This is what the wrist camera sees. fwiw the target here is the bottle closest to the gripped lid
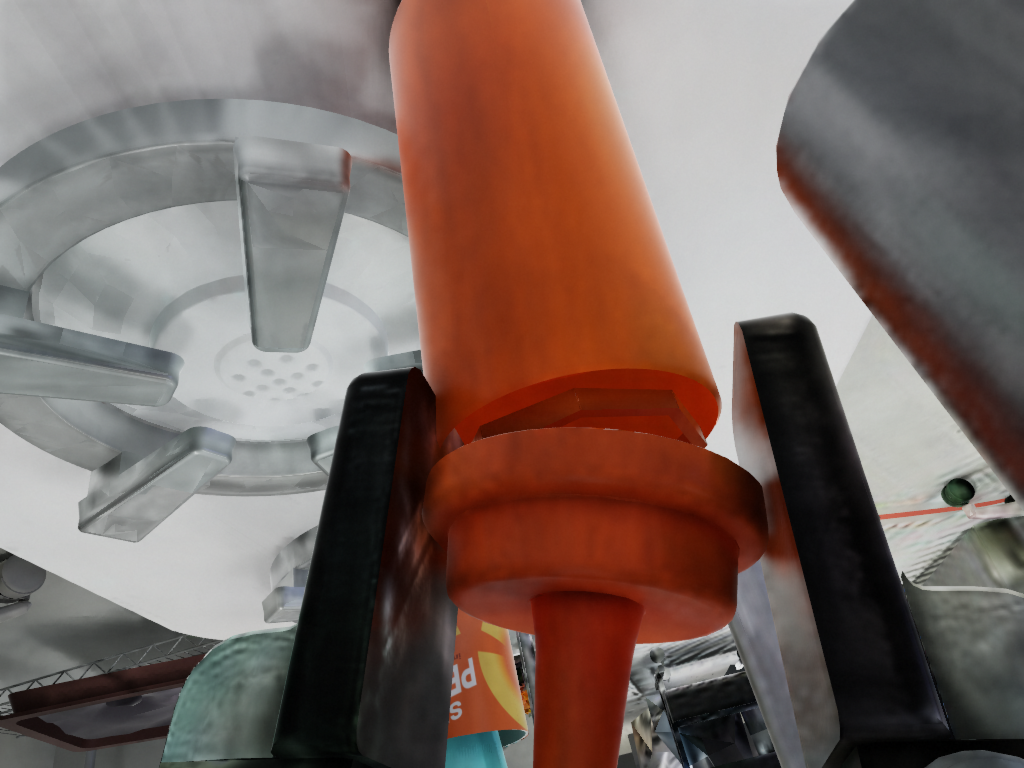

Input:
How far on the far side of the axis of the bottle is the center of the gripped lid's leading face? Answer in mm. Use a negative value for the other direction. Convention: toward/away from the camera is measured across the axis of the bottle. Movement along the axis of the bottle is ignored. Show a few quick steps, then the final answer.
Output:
Leading end at (591, 498), bottle at (584, 475)
Gap along the axis ≈ 5.7 mm
Pushed straight on, it lands at (577, 453)
Its miss has a component of 23.3 px closer to the camera
Scale that way ≈ 3.86 px/mm
Offset = 23.3 / 3.86 = 6.0 mm
Answer: -6.0
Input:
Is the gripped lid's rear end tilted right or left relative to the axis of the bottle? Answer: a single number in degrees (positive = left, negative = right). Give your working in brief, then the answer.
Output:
Leading end at (591, 498)
20 mm back along its center line: (589, 703)
If it were straight, that would be at (650, 697)
The difference has a component of 60.1 px left
At about 11.02 px/mm, that's 60.1 / 11.02 = 5.5 mm
Its rear end leans asin(5.5 / 20) = 16° that way, so its leading end points right
Answer: 16
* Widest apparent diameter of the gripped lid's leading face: 338 px
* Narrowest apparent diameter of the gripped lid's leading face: 135 px
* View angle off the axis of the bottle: 65°
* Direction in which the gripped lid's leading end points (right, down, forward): [0.07, -0.84, 0.53]
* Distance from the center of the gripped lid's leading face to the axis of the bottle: 6.0 mm
